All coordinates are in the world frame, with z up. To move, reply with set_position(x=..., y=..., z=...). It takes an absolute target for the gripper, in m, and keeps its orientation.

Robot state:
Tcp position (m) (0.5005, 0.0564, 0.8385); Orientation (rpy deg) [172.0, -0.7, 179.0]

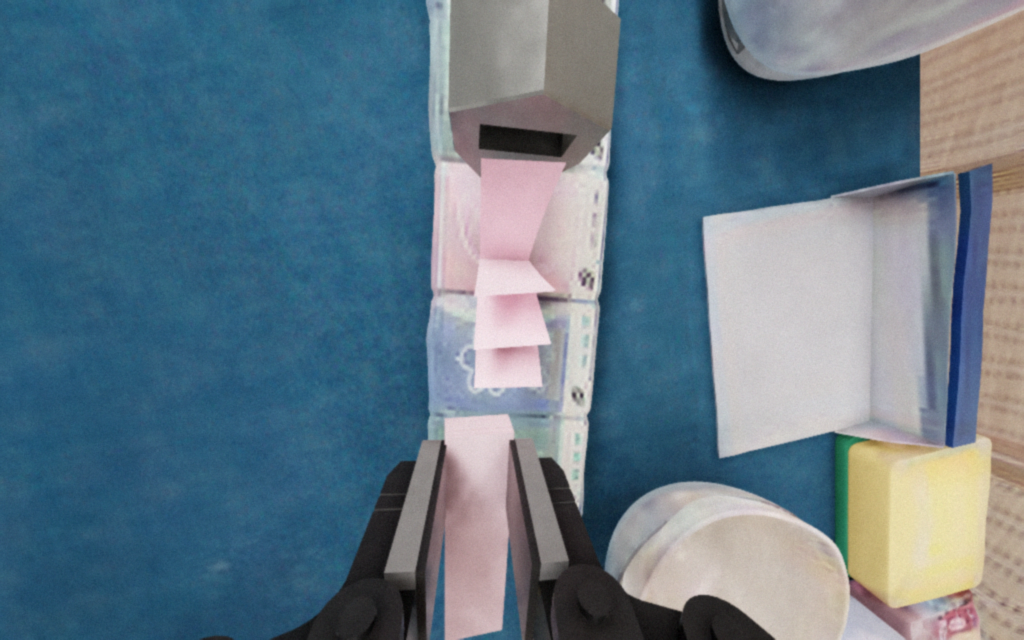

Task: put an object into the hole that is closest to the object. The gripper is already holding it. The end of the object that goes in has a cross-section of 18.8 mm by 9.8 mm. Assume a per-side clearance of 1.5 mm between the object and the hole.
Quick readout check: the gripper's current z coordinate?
0.8385
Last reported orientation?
[172.0, -0.7, 179.0]
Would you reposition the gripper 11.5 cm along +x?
set_position(x=0.6155, y=0.0564, z=0.8385)
